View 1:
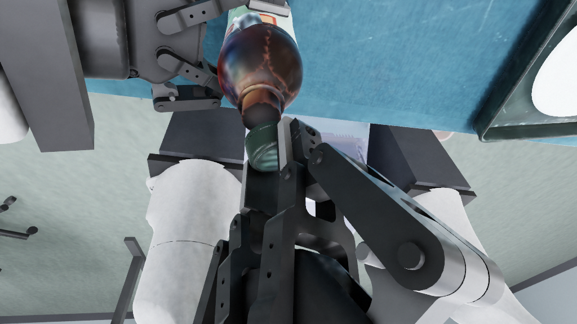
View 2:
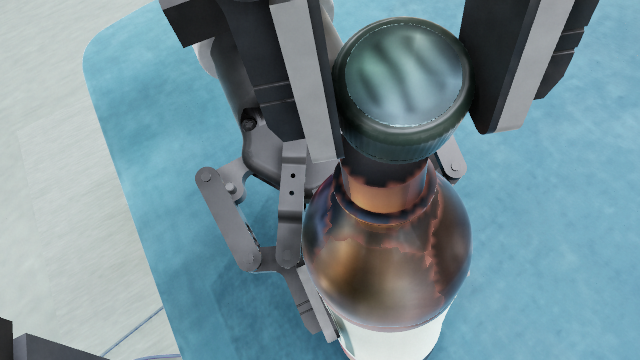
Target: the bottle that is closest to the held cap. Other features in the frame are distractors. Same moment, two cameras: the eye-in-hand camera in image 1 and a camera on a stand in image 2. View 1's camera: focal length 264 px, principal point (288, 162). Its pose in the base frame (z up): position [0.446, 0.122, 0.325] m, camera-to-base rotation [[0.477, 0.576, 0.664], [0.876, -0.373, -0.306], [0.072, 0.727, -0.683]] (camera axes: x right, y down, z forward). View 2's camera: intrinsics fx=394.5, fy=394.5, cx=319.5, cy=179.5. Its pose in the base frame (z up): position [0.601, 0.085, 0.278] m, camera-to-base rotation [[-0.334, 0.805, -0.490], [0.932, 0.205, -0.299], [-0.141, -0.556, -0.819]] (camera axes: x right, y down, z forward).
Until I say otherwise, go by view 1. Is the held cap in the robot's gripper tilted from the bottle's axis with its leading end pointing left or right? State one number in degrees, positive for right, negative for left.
-16
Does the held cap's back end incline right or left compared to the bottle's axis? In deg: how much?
16° right
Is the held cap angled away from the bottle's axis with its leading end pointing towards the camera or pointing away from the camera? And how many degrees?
10° towards
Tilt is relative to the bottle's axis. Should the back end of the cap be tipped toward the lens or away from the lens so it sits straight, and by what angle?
Toward the lens, 10°
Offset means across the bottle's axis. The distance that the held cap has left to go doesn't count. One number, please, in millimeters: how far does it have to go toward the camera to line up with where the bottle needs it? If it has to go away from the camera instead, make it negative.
-0.7 mm
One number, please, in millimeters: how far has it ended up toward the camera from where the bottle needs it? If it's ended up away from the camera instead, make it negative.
+0.7 mm
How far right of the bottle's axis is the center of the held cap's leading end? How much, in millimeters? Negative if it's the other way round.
3.8
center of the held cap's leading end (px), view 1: (268, 137)
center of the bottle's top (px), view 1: (261, 118)
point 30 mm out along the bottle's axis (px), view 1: (261, 151)
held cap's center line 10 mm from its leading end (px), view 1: (273, 150)
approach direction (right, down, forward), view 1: [-0.07, -0.73, 0.68]
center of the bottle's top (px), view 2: (383, 150)
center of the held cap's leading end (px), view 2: (395, 107)
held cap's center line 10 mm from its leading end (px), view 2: (400, 87)
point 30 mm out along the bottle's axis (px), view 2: (381, 65)
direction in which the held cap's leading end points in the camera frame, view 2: [0.09, 0.27, 0.96]
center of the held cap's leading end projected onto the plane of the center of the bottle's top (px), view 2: (394, 156)
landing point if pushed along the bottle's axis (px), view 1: (267, 117)
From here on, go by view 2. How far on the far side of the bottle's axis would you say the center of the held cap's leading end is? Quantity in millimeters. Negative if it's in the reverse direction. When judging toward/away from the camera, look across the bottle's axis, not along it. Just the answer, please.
-2.3
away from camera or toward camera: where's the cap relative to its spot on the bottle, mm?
toward camera, 2.3 mm
